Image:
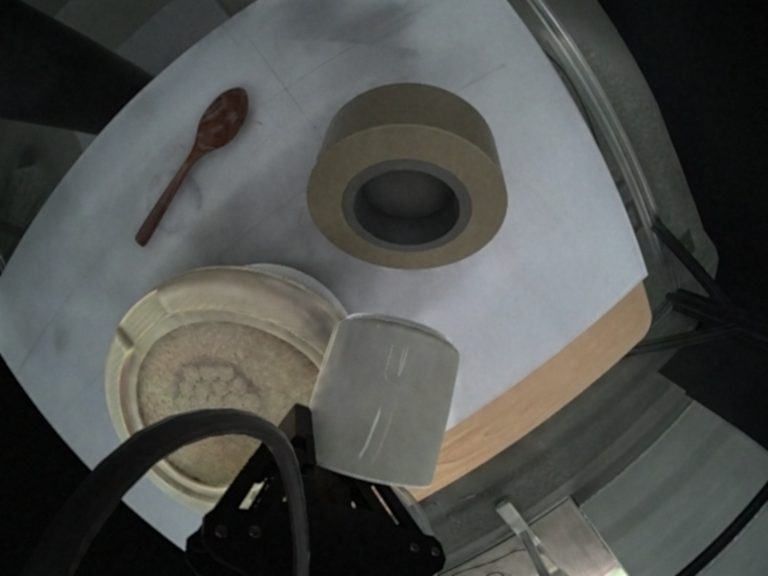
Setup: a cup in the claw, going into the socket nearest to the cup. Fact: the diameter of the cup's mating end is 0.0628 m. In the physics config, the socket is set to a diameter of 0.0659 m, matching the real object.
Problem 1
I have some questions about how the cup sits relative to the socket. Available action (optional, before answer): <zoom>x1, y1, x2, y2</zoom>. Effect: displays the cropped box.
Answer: <zoom>190, 156, 610, 576</zoom>
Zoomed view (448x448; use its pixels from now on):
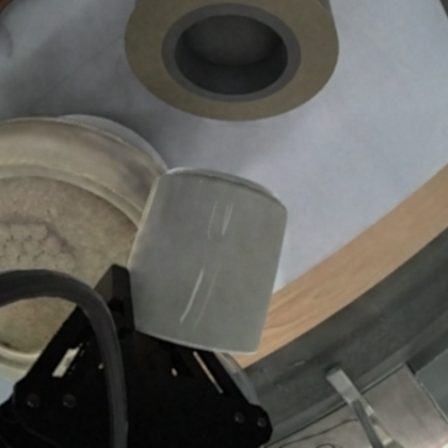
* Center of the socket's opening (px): (230, 58)
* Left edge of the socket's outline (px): (174, 56)
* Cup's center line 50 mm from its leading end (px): (194, 298)
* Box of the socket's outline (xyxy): [173, 14, 288, 95]
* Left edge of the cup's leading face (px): (165, 176)
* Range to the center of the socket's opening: 22.6 cm
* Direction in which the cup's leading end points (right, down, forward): [0.25, -0.89, 0.37]
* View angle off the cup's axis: 75°
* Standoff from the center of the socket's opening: 83.2 mm
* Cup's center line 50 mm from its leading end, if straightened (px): (215, 299)
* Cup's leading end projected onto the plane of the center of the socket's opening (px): (230, 59)
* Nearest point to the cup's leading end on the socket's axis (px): (223, 190)
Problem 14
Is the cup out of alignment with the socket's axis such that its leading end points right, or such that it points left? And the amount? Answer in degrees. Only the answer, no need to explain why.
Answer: Right, 10°
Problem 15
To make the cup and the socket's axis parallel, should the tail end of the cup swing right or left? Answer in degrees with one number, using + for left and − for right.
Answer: -10
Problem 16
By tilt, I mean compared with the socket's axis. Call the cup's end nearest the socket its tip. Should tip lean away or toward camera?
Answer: away
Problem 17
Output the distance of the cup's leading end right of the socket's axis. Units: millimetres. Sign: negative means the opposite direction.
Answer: 0.0
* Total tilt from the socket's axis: 14°
